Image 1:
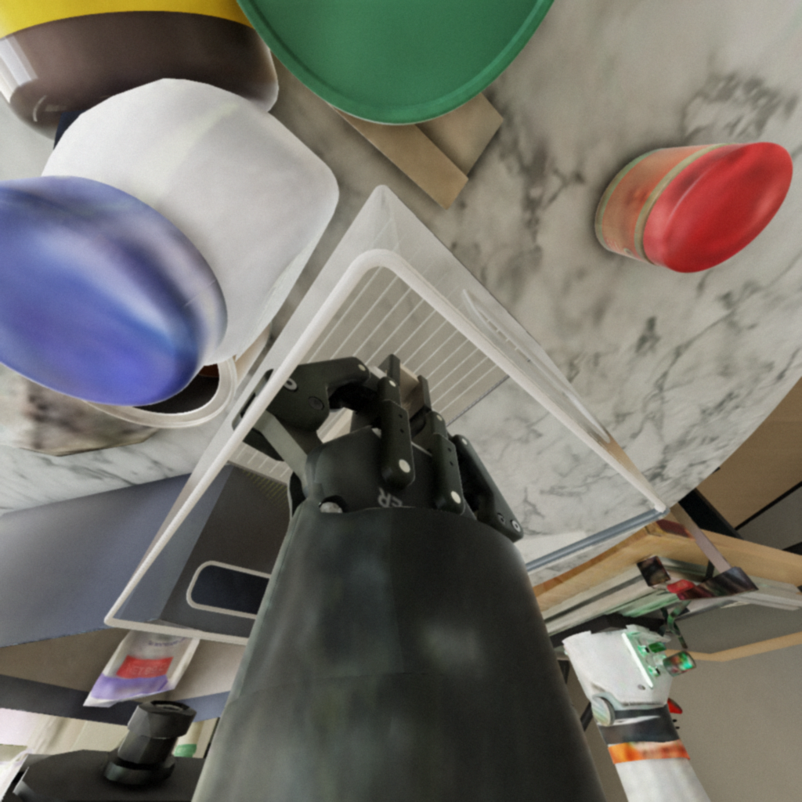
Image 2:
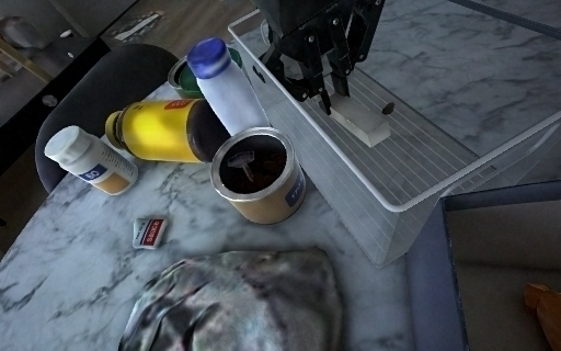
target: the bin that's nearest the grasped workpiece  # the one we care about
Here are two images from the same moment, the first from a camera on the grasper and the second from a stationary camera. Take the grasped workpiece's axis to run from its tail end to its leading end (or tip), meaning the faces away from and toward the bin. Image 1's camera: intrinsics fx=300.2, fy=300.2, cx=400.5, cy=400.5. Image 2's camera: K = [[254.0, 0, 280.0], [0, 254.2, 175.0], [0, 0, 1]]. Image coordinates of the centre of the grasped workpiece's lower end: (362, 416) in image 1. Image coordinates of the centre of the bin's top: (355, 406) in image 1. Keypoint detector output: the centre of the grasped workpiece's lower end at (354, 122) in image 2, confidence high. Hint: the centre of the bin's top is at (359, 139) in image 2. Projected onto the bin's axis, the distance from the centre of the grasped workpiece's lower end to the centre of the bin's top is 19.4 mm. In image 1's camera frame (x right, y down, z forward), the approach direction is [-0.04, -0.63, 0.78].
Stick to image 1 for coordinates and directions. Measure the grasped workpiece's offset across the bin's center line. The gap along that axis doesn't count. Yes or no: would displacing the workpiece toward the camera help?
No
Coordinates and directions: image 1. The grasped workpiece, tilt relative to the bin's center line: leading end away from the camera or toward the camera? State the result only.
away
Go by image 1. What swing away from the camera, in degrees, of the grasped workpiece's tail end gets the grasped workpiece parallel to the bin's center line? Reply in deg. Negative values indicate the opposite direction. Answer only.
15.1
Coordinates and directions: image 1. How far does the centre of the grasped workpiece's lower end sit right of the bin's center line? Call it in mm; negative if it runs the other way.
5.8
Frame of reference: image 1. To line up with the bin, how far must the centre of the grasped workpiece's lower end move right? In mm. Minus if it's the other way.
-5.8
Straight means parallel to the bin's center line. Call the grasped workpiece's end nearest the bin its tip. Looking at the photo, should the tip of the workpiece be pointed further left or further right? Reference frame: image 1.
It should be pointed further right.
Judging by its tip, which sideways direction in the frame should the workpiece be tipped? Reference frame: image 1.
Right
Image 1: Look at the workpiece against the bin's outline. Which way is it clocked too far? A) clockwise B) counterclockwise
A
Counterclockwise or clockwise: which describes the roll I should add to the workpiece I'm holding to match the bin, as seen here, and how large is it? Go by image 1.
Counterclockwise, 1.8°.
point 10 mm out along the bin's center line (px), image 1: (354, 414)
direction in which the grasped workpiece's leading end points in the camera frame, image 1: [-0.15, -0.41, 0.90]
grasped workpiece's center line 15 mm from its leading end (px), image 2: (351, 111)
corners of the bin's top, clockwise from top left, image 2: (261, 111), (348, 61), (517, 184), (377, 271)
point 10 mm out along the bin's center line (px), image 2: (359, 133)
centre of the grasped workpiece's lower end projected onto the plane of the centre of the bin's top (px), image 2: (355, 133)
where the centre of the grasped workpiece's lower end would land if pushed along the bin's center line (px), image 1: (363, 399)
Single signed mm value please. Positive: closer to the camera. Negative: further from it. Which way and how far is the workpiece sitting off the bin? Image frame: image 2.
-8.4
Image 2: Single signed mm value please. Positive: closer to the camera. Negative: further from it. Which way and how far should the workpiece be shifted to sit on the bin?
8.4
